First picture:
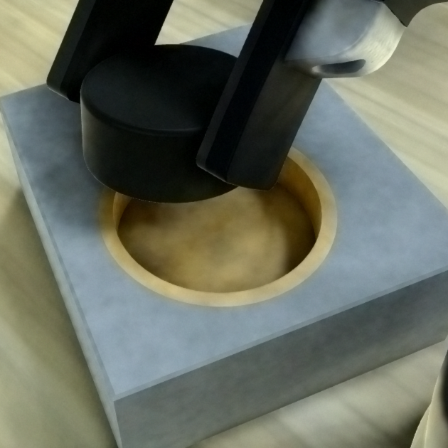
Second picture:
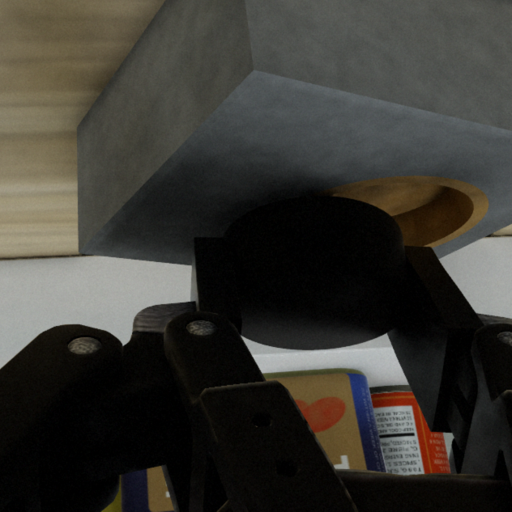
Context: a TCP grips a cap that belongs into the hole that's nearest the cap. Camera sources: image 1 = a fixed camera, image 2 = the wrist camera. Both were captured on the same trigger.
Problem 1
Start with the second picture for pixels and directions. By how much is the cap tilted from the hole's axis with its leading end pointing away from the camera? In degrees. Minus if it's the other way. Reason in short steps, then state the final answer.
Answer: If it were straight, the cap would be seen about 70° from end-on
It's seen about 60° from end-on
Its tail end leans 70 - 60 = 10° toward the camera, so its leading end points away from the camera
So: 10

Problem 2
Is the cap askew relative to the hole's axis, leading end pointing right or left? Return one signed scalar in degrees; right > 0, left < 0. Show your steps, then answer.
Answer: Leading end at (310, 245)
10 mm back along its center line: (313, 286)
If it were straight, that would be at (316, 289)
The difference has a component of 2.4 px left
At about 4.79 px/mm, that's 2.4 / 4.79 = 0.5 mm
Its tail end leans asin(0.5 / 10) = 3° that way, so its leading end points right
So: 3

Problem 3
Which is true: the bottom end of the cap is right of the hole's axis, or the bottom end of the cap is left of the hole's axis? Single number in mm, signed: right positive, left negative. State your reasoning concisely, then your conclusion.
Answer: Leading end at (310, 245), hole at (371, 226)
Gap along the axis ≈ 5.0 mm
Pushed straight in, it lands at (306, 224)
Its miss has a component of 63.4 px left
Scale that way ≈ 4.59 px/mm
Offset = 63.4 / 4.59 = 13.8 mm
So: -13.8

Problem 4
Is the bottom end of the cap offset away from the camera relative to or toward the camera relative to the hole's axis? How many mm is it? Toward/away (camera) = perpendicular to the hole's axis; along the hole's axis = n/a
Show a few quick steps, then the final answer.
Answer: The second picture: leading end at (310, 245), hole at (371, 226)
The first picture: leading end at (171, 149), hole at (215, 205)
Let g be the gap along the axis, d the offset away from the second picture's camera, and s the offset to the right in the second picture
s ≈ -13.8 mm
In the second picture it looks 1.9 mm out along the axis: 0.93 g + 0.36 d + 0.01 s = 1.9
In the first picture it looks 12.1 mm out along the axis: 0.65 g - 0.7 d - 0.29 s = 12.1
Solving: g = 4.9 mm, d = -7.0 mm
So: toward, 7.0 mm
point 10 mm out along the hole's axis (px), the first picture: (216, 173)
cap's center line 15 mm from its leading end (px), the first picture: (171, 89)
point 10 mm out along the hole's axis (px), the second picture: (379, 268)
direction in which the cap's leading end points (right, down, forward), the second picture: [0.02, -0.83, 0.56]
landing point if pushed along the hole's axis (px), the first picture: (171, 164)

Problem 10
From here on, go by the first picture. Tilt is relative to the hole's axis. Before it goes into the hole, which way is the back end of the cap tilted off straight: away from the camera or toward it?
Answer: The back end is tilted 10° away from the camera.
